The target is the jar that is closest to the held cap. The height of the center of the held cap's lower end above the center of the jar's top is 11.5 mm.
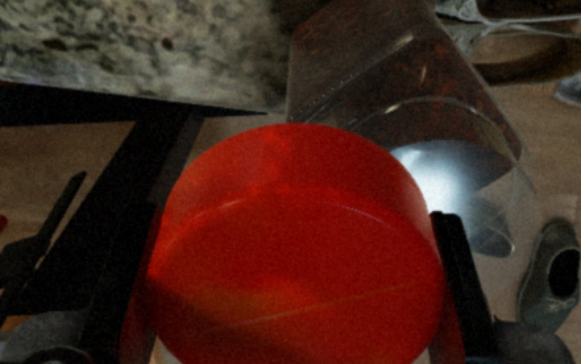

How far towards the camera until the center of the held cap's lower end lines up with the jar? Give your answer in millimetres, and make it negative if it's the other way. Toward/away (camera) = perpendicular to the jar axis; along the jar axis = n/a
-12.7

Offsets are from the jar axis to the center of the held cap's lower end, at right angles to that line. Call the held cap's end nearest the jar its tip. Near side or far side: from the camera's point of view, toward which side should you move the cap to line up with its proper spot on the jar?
Far side

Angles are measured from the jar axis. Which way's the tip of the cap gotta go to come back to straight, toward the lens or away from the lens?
Away

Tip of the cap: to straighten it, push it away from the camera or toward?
Away

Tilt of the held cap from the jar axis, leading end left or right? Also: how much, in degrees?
1° right

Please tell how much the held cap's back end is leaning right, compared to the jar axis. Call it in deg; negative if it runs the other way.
-1

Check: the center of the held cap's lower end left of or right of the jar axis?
Left
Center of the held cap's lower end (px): [296, 234]
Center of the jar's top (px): [433, 236]
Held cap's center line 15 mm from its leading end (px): [293, 284]
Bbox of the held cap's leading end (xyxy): [164, 120, 428, 326]
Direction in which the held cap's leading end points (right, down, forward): [0.00, -0.54, 0.84]
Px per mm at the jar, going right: 4.3
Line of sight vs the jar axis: 36°
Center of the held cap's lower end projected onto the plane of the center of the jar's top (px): [297, 206]
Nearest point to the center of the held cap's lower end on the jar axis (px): [442, 266]
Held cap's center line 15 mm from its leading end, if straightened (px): [293, 279]
